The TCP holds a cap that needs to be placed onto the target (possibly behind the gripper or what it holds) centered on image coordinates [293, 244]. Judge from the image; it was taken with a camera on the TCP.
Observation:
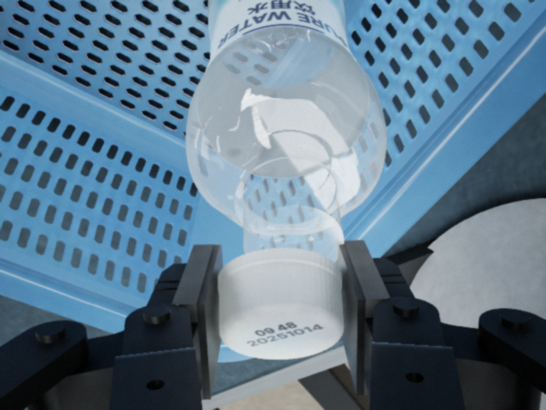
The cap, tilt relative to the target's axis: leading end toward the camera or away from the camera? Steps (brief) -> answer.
If it were straight, the cap would be seen about 46° from end-on
It's seen about 61° from end-on
Its rear end leans 61 - 46 = 15° away from the camera, so its leading end points toward the camera
=> toward

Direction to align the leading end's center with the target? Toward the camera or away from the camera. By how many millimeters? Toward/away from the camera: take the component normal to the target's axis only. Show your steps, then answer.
Leading end at (279, 280), target at (293, 244)
Gap along the axis ≈ 5.7 mm
Pushed straight on, it lands at (278, 263)
Its miss has a component of 18.6 px away from the camera
Scale that way ≈ 2.91 px/mm
Offset = 18.6 / 2.91 = 6.4 mm
=> toward, 6.4 mm

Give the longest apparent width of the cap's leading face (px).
124 px

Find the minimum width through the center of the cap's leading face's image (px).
61 px

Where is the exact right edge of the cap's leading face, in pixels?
(341, 277)

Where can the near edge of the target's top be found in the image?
(291, 204)

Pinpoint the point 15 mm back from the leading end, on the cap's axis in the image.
(281, 337)

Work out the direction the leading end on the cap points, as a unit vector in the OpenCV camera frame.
[-0.03, -0.81, 0.59]

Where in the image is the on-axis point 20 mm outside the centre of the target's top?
(298, 305)

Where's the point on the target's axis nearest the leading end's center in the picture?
(294, 260)

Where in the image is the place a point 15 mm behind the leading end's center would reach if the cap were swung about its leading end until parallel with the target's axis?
(281, 328)
